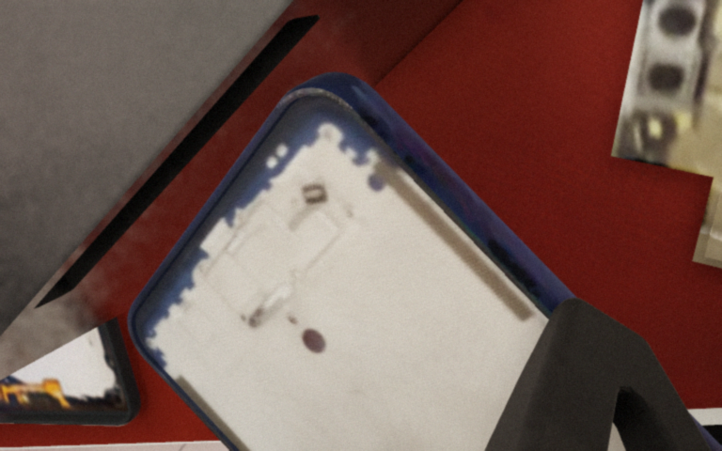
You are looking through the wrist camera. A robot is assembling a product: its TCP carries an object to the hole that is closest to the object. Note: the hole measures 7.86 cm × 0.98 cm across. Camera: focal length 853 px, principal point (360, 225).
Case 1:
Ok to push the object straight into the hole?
No. Swing the object's back end 5 degrees to the left, pivoting on its leading end. Roll it 7 degrees clockwise, as seen from its back end. Move the object 3.5 mm to the left and 6.3 mm toward the viewer. Then guide it straight in.
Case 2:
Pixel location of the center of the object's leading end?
(208, 206)
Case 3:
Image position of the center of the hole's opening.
(161, 179)
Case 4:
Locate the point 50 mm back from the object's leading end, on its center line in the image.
(411, 418)
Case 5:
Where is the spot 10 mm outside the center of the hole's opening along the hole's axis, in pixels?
(198, 226)
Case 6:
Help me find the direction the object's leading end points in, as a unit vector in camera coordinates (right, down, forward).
[-0.69, -0.72, 0.05]
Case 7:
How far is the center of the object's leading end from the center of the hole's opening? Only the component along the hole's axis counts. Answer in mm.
7.1 mm
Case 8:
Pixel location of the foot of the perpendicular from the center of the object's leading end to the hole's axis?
(187, 213)
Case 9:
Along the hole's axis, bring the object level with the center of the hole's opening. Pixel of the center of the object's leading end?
(183, 173)
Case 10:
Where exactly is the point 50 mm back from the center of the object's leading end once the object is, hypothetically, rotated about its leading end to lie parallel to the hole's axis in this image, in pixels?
(390, 437)
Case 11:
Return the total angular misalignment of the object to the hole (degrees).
5 degrees
